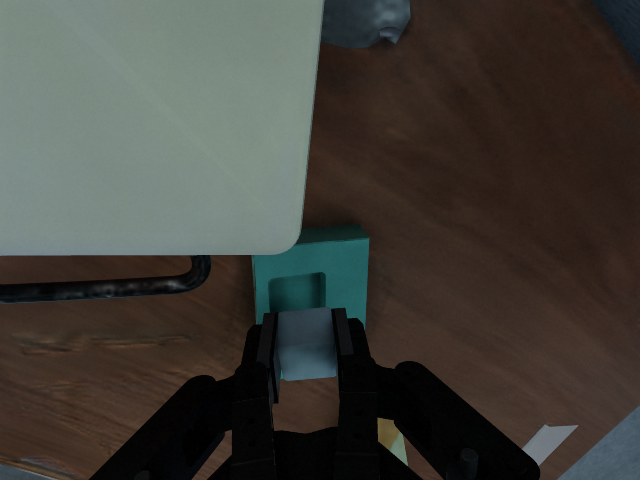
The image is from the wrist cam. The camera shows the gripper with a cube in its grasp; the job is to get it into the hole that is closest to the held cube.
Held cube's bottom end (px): (305, 325)
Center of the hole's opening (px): (297, 300)
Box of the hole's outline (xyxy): [267, 271, 325, 328]
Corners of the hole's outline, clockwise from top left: (267, 277), (325, 271), (325, 322), (270, 328)
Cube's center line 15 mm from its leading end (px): (306, 351)
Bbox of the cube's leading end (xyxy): [276, 304, 333, 344]
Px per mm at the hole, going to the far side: 1.6
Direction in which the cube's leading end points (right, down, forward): [-0.05, -0.64, 0.76]
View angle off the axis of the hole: 33°
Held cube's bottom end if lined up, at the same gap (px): (307, 330)
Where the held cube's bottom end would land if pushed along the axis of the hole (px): (296, 296)
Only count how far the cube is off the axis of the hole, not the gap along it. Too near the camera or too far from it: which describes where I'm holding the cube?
Too near the camera.
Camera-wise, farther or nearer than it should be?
Nearer
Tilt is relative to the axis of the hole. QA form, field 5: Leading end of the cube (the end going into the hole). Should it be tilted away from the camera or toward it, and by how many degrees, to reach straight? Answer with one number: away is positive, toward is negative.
13°
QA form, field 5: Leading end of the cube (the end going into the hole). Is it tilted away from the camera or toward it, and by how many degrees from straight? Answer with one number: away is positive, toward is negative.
-13°
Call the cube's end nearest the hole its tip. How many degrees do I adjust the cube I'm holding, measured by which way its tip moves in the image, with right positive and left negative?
-12°
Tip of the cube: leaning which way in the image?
Right
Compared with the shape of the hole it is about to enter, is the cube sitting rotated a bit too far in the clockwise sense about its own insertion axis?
No
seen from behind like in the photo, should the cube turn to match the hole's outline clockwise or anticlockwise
clockwise
